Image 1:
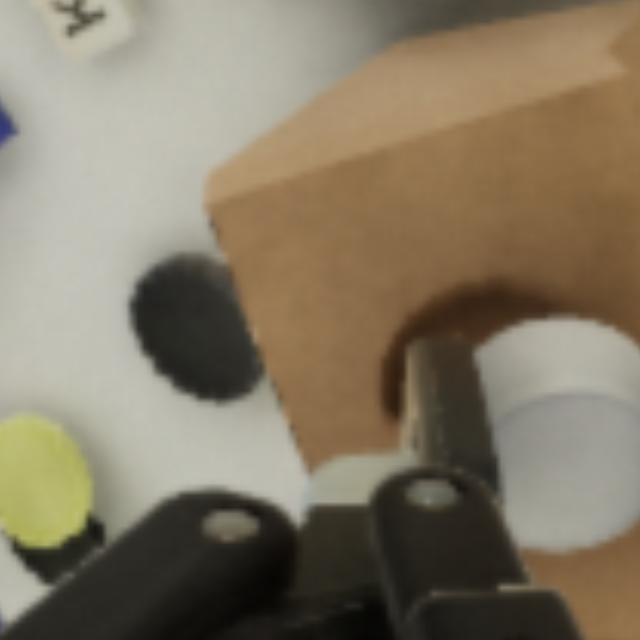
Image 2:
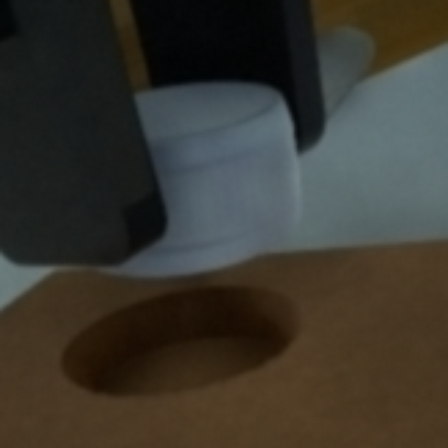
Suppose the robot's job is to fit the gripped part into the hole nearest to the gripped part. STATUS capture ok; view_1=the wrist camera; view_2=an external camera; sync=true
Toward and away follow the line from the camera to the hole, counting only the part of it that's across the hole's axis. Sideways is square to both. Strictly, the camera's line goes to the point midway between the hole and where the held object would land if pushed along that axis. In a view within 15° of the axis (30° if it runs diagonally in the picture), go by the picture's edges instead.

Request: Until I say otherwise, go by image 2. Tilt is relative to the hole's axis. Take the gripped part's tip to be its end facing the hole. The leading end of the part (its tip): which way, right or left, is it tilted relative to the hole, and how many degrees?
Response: Left, 4°
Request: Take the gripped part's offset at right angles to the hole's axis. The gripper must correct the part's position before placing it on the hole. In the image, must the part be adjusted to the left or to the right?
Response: To the left
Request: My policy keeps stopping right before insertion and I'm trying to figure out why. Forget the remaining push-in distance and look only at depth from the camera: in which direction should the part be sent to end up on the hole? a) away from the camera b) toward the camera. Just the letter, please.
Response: b
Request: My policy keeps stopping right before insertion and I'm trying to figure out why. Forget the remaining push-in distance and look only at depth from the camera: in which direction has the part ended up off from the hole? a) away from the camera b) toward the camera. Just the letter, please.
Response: a
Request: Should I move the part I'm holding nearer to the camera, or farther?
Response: I should move it nearer.
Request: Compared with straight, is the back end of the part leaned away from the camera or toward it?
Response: Toward the camera
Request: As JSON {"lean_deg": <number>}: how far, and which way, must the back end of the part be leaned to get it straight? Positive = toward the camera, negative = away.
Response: {"lean_deg": -7}
